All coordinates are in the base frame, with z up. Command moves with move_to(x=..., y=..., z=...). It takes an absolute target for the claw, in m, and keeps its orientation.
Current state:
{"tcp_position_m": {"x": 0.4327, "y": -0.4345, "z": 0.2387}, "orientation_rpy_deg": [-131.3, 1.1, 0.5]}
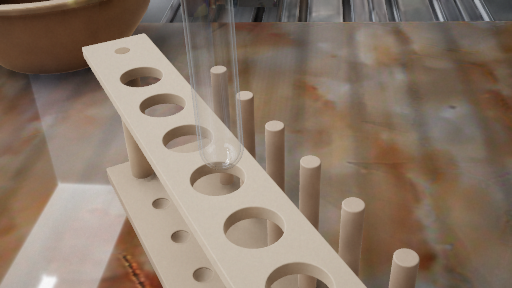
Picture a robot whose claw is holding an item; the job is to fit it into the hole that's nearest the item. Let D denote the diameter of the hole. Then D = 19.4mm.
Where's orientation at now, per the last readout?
[-131.3, 1.1, 0.5]

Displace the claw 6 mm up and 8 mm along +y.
move_to(x=0.4327, y=-0.4265, z=0.2447)

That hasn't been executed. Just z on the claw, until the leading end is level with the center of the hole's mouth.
move_to(x=0.4327, y=-0.4345, z=0.2372)
